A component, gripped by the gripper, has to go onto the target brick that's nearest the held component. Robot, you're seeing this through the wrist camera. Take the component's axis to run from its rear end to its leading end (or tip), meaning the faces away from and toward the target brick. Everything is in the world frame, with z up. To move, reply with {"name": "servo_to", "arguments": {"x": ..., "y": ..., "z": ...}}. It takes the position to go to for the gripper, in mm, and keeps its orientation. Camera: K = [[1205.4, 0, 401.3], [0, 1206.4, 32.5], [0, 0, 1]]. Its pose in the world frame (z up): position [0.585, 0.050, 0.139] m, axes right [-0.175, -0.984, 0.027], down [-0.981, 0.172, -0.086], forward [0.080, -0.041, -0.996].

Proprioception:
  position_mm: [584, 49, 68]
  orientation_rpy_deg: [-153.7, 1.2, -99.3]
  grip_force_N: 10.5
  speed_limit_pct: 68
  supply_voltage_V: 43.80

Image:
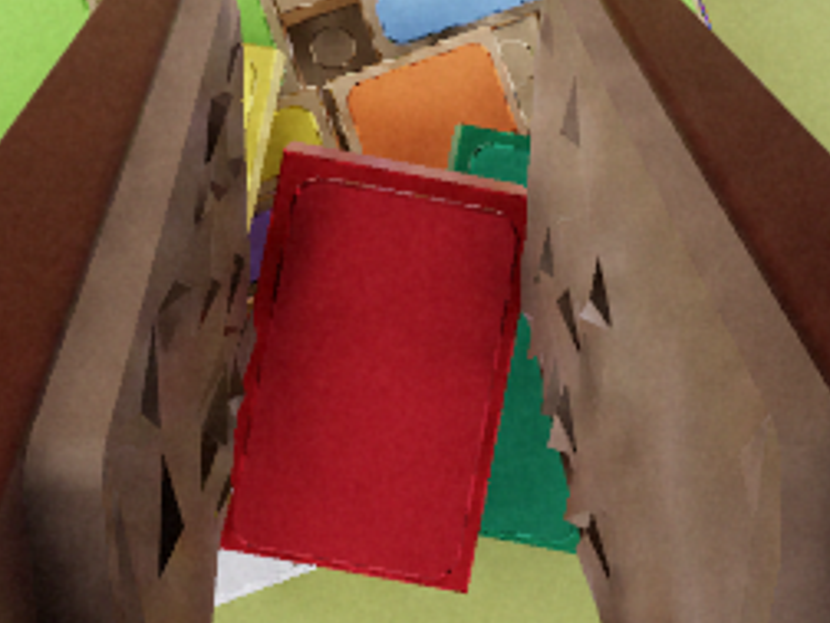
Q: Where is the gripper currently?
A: [584, 49, 68]

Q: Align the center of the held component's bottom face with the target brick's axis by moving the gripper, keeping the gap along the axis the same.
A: {"name": "servo_to", "arguments": {"x": 579, "y": 38, "z": 68}}

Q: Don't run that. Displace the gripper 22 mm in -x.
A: {"name": "servo_to", "arguments": {"x": 562, "y": 49, "z": 68}}
